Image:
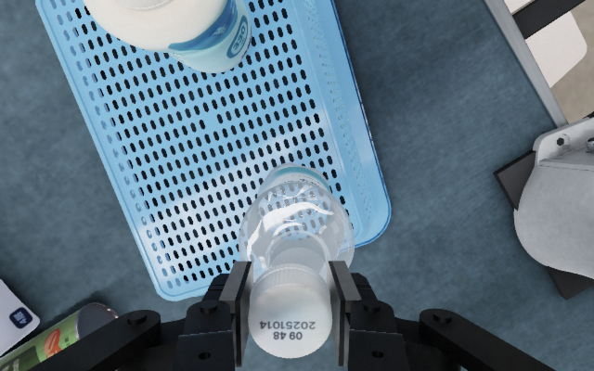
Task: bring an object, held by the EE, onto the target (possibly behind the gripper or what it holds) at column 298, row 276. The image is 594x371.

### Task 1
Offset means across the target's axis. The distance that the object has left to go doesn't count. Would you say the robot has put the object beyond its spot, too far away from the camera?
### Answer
Yes
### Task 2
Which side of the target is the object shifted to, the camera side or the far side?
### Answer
The far side, 3.2 mm.
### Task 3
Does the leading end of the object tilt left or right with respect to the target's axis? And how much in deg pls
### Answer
right, 0.2 degrees
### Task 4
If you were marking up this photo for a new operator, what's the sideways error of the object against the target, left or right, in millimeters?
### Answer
Left, 3.3 mm
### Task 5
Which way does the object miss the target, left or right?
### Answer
left
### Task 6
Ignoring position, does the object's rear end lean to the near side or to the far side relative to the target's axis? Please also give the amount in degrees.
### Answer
far side, 4.0 degrees
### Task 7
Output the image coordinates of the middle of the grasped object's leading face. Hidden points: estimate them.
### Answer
(290, 300)
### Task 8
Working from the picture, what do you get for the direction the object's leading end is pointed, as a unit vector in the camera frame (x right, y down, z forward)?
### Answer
[-0.01, -0.24, 0.97]
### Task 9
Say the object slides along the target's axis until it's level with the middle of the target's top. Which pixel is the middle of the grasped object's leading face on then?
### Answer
(290, 283)
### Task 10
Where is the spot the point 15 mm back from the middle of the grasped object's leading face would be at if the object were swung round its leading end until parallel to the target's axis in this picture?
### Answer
(290, 320)
